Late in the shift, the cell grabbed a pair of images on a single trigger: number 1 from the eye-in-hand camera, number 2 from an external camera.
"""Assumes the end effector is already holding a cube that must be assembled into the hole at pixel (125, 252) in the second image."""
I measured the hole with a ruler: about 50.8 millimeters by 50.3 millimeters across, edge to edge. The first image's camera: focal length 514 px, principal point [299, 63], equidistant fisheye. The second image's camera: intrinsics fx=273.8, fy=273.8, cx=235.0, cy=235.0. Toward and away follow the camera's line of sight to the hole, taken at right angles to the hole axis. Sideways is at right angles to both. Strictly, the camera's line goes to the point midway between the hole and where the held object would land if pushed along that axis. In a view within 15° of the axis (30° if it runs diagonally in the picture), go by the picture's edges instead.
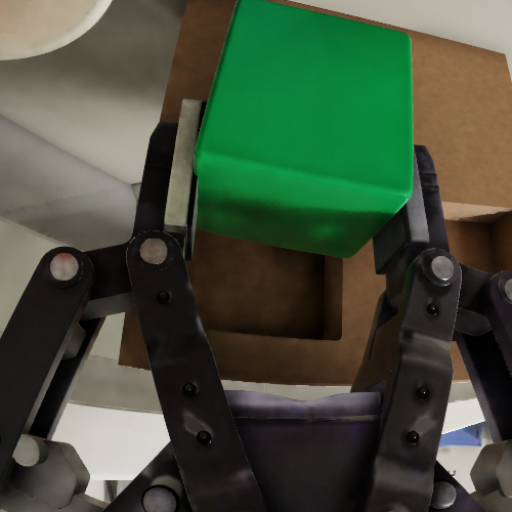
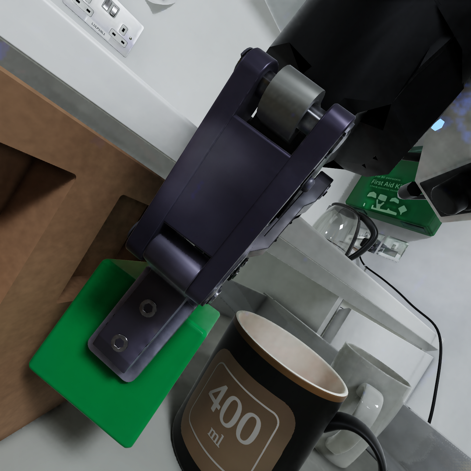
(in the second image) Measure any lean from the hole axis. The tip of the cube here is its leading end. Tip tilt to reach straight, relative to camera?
6.1° away from the camera.
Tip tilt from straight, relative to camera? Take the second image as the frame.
6.1° toward the camera.
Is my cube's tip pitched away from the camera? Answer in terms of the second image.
No.
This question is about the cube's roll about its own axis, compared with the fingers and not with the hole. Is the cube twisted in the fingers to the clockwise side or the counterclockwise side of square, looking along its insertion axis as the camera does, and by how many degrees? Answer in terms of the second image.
the clockwise side, 6.8 degrees
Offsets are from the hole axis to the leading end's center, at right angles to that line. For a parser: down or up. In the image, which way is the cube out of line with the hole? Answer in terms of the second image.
down
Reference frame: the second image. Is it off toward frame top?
No
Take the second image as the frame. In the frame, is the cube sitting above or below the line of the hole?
Below
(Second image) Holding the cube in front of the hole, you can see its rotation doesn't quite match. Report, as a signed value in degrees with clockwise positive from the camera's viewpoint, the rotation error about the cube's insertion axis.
+5.2 degrees
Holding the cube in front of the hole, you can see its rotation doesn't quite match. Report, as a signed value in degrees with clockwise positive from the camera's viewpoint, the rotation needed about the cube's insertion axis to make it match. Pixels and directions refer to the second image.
-5.2 degrees
